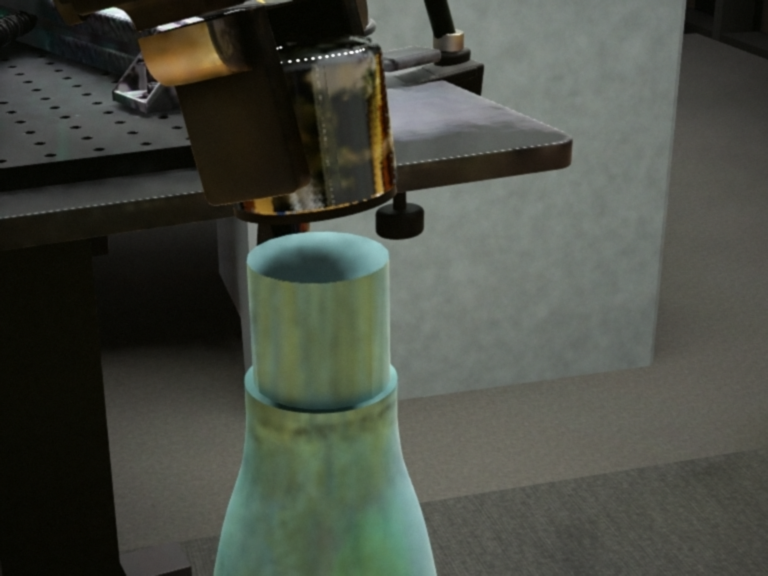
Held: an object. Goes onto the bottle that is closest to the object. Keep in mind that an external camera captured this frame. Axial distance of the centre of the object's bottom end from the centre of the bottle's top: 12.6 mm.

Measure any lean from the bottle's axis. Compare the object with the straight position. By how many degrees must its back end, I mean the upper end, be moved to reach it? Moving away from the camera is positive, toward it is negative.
-4.2°

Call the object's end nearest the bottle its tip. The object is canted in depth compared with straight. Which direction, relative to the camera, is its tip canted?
Toward the camera

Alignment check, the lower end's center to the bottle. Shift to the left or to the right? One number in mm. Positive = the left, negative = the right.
-0.3

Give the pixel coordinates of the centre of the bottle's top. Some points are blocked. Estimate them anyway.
(317, 255)

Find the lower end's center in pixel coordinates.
(315, 202)

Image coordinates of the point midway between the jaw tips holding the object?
(305, 178)

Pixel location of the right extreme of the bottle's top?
(389, 254)

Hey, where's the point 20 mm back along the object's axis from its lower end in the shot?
(301, 113)

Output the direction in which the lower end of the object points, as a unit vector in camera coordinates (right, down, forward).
[0.14, 0.94, 0.32]

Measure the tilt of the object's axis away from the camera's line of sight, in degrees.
75.8

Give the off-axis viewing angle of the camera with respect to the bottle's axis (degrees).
69.1

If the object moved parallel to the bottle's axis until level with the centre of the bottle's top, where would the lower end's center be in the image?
(316, 255)
